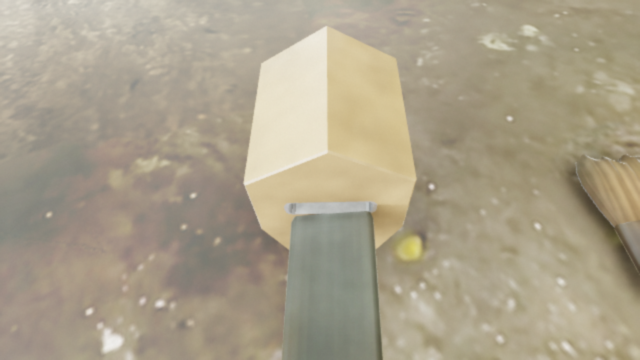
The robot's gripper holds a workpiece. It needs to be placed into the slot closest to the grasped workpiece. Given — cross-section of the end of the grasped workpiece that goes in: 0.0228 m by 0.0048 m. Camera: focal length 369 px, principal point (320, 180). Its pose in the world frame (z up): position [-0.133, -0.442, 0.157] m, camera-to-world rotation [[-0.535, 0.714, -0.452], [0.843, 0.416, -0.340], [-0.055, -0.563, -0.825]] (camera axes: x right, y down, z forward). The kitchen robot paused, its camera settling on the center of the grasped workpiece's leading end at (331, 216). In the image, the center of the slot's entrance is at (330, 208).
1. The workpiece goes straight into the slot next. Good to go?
Not yet. Turn the workpiece 8° clockwise, as seen from its tail end. Then guide it straight in.
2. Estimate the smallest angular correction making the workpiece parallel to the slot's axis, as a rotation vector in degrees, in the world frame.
[0, 0, 1]
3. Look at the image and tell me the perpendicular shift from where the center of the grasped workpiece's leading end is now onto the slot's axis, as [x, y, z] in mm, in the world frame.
[0.2, -0.3, -0.1]
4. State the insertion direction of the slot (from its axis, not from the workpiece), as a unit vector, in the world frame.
[-0.85, -0.53, 0.00]
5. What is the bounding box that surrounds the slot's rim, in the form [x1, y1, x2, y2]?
[286, 201, 374, 214]
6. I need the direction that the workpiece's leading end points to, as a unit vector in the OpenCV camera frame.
[0.02, -0.83, 0.56]
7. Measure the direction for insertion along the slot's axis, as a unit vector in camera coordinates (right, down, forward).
[0.01, -0.83, 0.56]
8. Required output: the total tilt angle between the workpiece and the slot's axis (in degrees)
1°
